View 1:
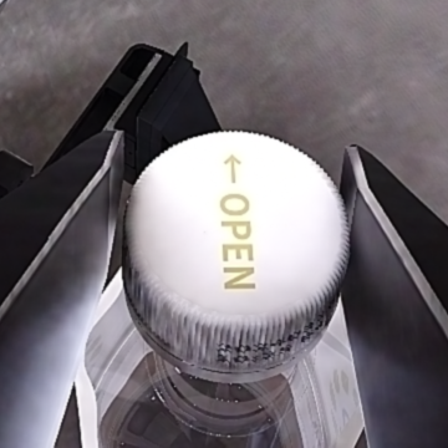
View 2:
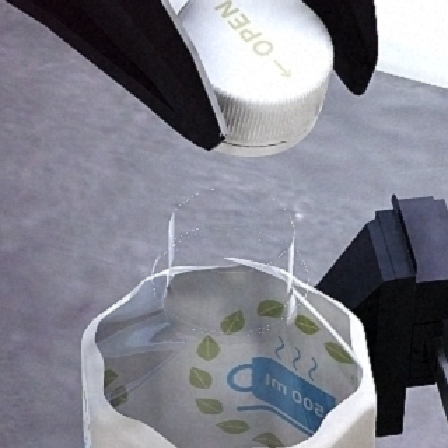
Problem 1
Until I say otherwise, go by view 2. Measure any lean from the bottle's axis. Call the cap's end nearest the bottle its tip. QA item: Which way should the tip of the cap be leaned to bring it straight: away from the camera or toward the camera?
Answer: The tip should be leaned 11° toward the camera.
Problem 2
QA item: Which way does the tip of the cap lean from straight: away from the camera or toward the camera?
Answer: The tip leans 11° away from the camera.
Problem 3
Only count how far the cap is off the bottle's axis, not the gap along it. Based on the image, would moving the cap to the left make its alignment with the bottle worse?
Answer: No
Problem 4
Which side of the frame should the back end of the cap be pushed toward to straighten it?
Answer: Left
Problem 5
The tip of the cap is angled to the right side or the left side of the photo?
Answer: It is angled to the left side.
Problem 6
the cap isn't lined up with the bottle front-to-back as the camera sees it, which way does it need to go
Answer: forward, toward the camera
